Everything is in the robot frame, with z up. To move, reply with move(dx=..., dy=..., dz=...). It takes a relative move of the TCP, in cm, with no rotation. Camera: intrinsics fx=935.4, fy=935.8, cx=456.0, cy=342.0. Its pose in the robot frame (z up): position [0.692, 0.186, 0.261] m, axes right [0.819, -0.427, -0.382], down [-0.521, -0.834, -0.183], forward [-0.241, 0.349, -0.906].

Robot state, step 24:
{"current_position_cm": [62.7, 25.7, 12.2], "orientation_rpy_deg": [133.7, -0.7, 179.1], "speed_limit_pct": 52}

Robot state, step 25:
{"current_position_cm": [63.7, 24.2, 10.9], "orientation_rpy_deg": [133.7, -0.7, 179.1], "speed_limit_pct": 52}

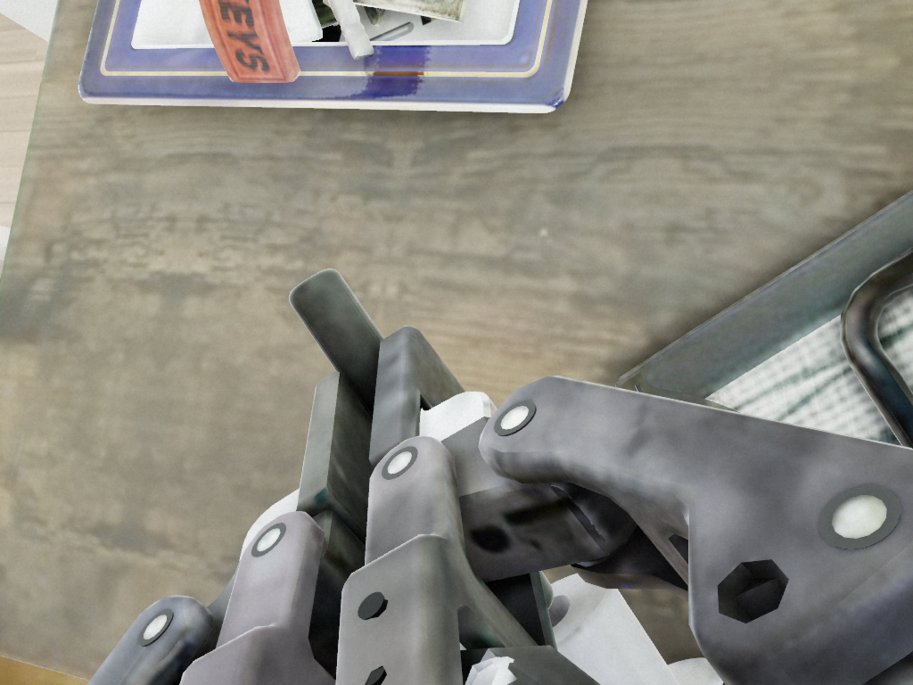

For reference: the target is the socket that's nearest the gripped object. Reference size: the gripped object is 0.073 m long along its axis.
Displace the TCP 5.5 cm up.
move(dx=0.0, dy=0.0, dz=5.5)
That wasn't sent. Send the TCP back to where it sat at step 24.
move(dx=-1.0, dy=1.5, dz=1.3)
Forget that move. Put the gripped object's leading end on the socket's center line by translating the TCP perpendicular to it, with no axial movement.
move(dx=0.0, dy=0.1, dz=-0.2)
